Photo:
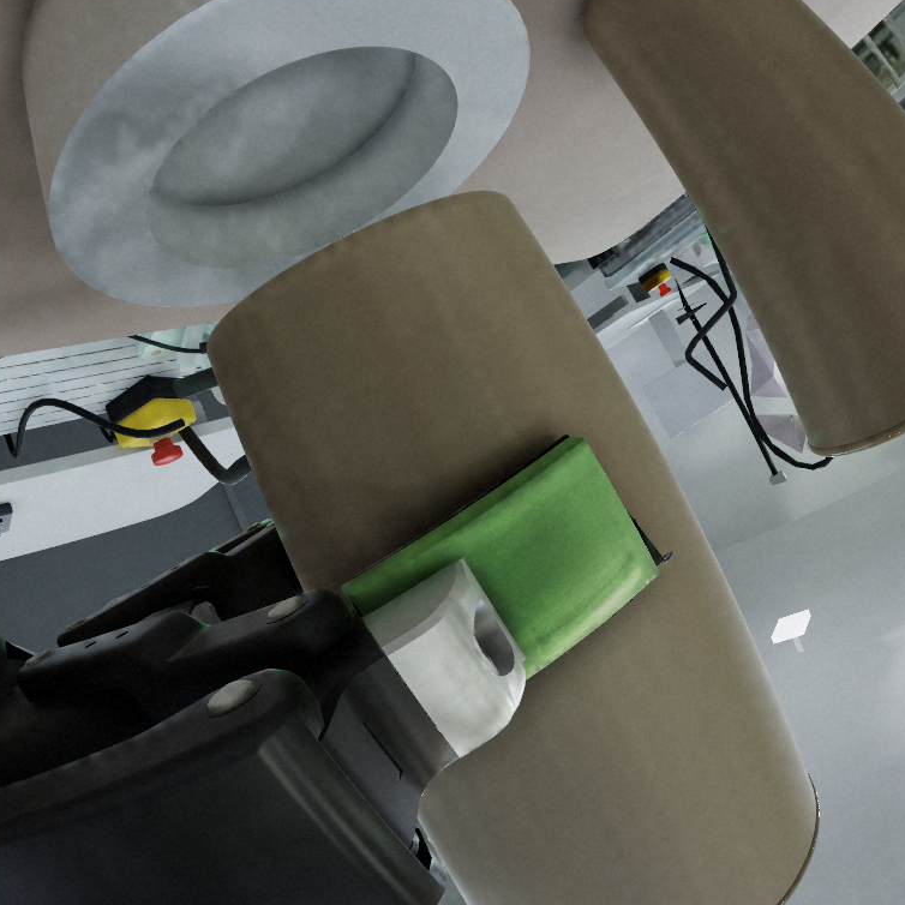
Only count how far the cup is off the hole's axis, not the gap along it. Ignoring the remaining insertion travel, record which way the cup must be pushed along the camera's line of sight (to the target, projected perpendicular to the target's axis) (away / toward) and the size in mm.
Toward, 2.8 mm
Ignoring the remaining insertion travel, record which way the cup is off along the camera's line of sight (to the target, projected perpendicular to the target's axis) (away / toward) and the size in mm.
Away, 2.8 mm
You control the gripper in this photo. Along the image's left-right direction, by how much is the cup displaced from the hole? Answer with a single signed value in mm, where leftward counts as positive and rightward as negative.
+0.8 mm
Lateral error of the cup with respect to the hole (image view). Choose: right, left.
Left
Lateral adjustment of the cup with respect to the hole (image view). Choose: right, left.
Right
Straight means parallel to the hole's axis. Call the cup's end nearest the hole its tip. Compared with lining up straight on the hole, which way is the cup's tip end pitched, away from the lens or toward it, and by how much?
Toward the lens, 10°
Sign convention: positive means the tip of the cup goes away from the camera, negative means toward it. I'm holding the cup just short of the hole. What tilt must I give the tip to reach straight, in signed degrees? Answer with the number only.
10
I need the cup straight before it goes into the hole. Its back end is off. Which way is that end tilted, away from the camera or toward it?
Away from the camera.
